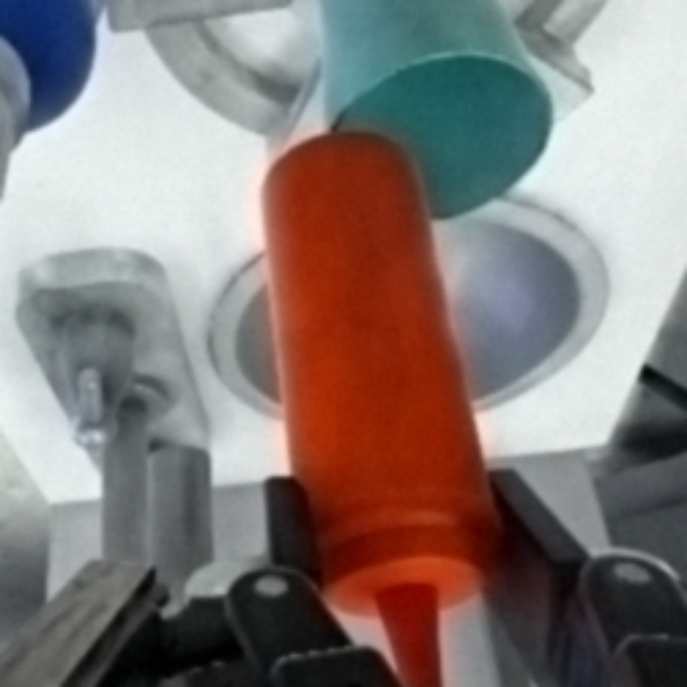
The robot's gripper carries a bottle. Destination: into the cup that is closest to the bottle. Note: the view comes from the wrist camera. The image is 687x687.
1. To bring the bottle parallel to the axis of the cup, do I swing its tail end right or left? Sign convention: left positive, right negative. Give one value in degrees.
0
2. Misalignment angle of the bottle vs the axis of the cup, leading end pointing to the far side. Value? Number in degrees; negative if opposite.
1
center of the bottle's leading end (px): [338, 189]
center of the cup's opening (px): [437, 146]
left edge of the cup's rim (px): [330, 173]
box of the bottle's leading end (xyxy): [259, 126, 419, 244]
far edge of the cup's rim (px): [446, 217]
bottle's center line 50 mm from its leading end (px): [370, 378]
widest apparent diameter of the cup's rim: 225 px
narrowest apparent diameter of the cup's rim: 153 px
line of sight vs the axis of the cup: 45°
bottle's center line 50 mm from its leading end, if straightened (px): [369, 381]
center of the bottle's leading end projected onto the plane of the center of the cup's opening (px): [336, 174]
